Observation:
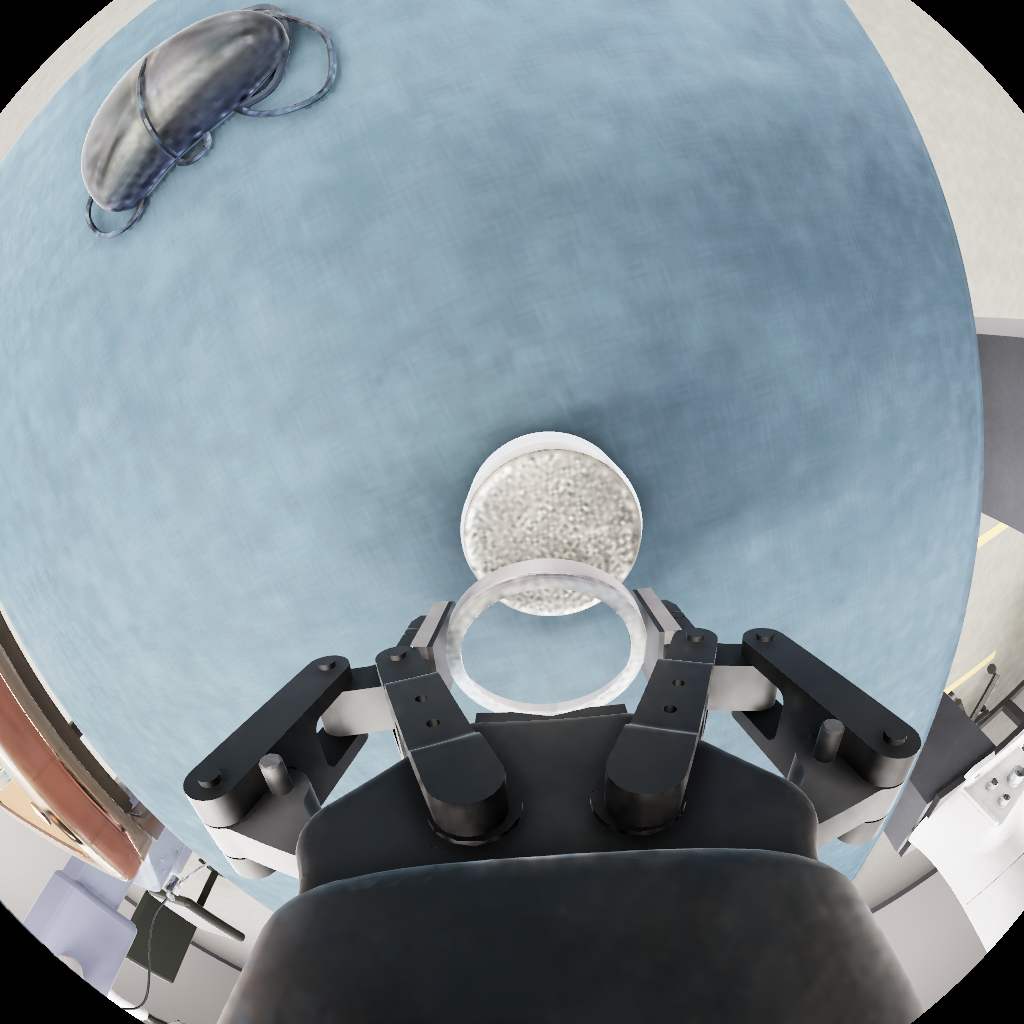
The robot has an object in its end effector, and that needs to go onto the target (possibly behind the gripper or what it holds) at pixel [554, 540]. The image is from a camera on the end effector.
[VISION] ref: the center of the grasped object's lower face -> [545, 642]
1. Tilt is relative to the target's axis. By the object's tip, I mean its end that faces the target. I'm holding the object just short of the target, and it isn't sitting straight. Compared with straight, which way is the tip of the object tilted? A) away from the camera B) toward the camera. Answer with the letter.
B

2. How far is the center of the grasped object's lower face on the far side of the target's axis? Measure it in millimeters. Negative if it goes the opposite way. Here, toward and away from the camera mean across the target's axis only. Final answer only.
30.5

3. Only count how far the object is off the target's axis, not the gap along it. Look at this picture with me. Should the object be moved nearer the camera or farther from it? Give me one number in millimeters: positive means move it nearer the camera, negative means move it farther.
+30.5 mm

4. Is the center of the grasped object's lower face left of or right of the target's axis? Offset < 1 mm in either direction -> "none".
left
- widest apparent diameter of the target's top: 180 px
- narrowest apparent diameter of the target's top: 166 px
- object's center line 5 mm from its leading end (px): [546, 652]
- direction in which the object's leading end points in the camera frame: [0.02, -0.41, 0.91]
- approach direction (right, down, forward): [0.01, -0.32, 0.95]
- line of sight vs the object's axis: 41°
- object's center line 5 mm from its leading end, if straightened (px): [546, 651]
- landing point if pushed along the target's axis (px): [544, 626]
